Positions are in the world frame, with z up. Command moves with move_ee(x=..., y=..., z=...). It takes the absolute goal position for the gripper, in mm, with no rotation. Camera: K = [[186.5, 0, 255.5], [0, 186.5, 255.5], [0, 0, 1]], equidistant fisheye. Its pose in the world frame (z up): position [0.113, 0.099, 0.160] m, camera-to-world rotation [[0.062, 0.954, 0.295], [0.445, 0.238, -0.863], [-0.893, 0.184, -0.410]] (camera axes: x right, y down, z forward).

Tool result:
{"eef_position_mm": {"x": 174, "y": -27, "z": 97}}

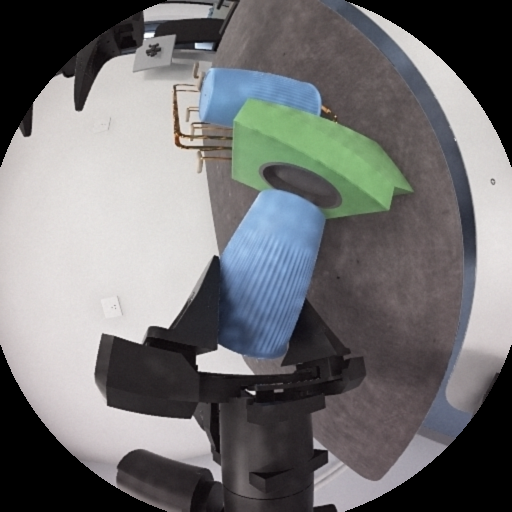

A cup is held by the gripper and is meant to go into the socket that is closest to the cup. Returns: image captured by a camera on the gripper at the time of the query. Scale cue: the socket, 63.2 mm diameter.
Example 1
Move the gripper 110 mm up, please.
move_ee(x=174, y=-27, z=207)
